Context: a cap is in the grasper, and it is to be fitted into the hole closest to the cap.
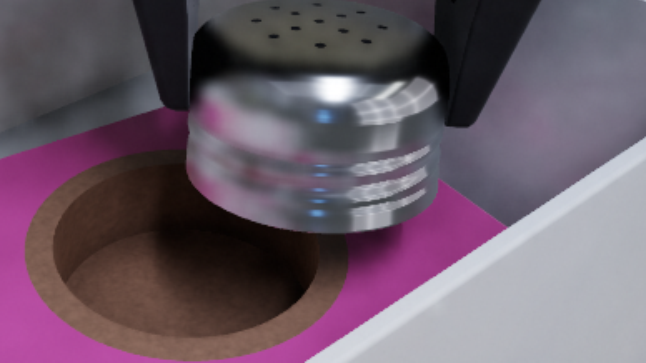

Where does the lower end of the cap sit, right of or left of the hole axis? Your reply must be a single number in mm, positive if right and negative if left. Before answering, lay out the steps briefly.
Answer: Bottom at (309, 170), hole at (184, 241)
Gap along the axis ≈ 11.5 mm
Pushed straight in, it lands at (304, 238)
Its miss has a component of 119.3 px right
Scale that way ≈ 7.22 px/mm
Offset = 119.3 / 7.22 = 16.5 mm
Final answer: 16.5
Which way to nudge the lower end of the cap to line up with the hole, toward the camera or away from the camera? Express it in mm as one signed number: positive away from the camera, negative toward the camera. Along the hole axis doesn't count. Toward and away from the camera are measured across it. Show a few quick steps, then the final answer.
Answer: Bottom at (309, 170), hole at (184, 241)
Gap along the axis ≈ 11.5 mm
Pushed straight in, it lands at (304, 238)
Its miss has a component of 11.7 px away from the camera
Scale that way ≈ 4.61 px/mm
Offset = 11.7 / 4.61 = 2.5 mm
Final answer: -2.5
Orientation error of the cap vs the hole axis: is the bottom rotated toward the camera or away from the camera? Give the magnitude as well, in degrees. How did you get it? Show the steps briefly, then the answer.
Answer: If it were straight, the cap would be seen about 55° from end-on
It's seen about 63° from end-on
Its top leans 63 - 55 = 8° away from the camera, so its bottom points toward the camera
Final answer: 8° toward
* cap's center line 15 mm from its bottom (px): (316, 67)
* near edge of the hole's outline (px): (173, 337)
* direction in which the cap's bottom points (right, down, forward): [0.00, 0.95, 0.31]
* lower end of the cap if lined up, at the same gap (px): (185, 173)
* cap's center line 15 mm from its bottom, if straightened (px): (316, 74)
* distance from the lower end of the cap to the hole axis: 16.7 mm
